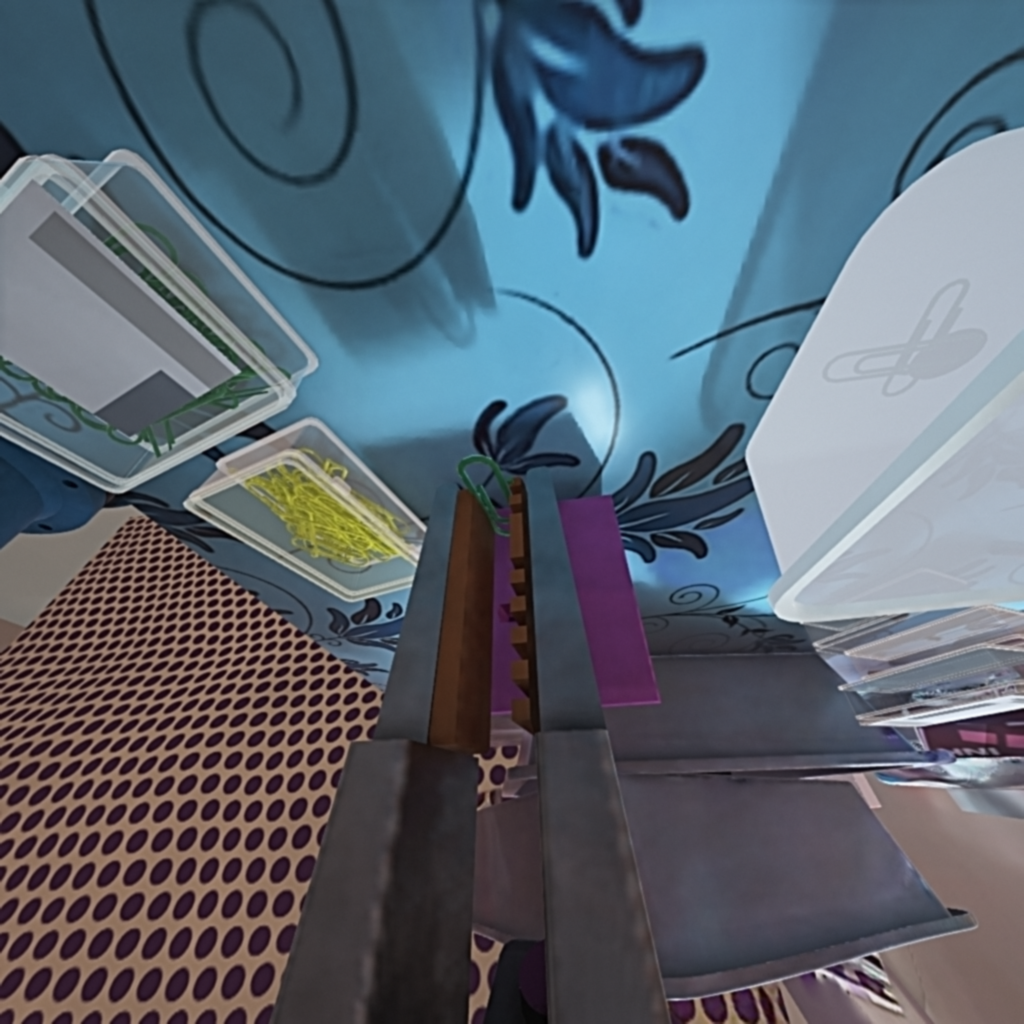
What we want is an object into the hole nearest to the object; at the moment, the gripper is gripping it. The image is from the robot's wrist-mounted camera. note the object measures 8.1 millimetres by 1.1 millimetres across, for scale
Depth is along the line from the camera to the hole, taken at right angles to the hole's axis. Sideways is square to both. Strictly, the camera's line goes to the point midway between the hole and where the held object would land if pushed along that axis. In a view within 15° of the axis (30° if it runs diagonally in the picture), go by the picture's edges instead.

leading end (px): (515, 534)
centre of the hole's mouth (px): (518, 611)
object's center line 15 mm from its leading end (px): (499, 502)
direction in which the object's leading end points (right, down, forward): [0.21, 0.46, 0.86]
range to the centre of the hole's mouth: 10.5 cm
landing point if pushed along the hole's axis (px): (531, 578)
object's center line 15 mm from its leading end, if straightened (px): (503, 500)

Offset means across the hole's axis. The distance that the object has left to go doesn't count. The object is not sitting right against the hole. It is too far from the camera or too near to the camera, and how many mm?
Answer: Too far from the camera, by 7.3 mm.

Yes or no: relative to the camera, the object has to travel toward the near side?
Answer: Yes

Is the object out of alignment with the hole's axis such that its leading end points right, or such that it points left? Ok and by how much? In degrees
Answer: 3.4 degrees right

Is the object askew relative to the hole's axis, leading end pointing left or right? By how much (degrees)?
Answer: 3.4 degrees right

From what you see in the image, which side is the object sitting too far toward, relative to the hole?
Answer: The right

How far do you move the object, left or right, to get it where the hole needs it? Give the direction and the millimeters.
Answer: 7.5 mm left
